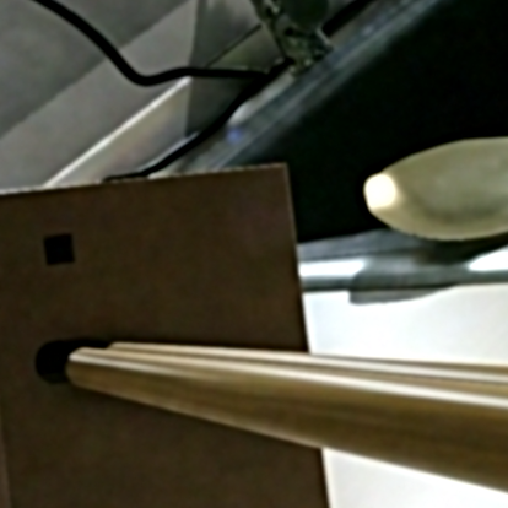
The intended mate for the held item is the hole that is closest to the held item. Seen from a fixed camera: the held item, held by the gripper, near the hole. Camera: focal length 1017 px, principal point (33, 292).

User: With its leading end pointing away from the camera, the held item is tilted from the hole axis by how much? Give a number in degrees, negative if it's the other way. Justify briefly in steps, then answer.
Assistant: If it were straight, the held item would be seen about 21° from end-on
It's seen about 21° from end-on
Its rear end leans 21 - 21 = 0°
Final answer: 0
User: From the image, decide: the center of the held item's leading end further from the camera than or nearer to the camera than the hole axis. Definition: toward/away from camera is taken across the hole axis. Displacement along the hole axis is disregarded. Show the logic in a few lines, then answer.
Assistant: Leading end at (99, 364), hole at (73, 359)
Gap along the axis ≈ 8.5 mm
Pushed straight in, it lands at (78, 362)
Its miss has a component of 5.2 px further from the camera
Scale that way ≈ 6.37 px/mm
Offset = 5.2 / 6.37 = 0.8 mm
Final answer: further
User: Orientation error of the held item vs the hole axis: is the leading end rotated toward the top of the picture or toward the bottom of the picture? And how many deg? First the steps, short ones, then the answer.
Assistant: Leading end at (99, 364)
50 mm back along its center line: (294, 393)
If it were straight, that would be at (296, 380)
The difference has a component of 12.8 px toward the bottom of the picture
At about 10.81 px/mm, that's 12.8 / 10.81 = 1.2 mm
Its rear end leans asin(1.2 / 50) = 1° that way, so its leading end points toward the top of the picture
Final answer: 1° up
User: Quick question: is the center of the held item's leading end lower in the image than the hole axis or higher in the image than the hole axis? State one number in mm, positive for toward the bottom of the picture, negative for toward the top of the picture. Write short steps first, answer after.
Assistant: Leading end at (99, 364), hole at (73, 359)
Gap along the axis ≈ 8.5 mm
Pushed straight in, it lands at (78, 362)
Its miss has a component of 2.6 px toward the bottom of the picture
Scale that way ≈ 6.79 px/mm
Offset = 2.6 / 6.79 = 0.4 mm
Final answer: 0.4
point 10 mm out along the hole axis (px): (98, 361)
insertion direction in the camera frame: [-0.30, 0.04, 0.95]
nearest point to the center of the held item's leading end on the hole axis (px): (94, 361)
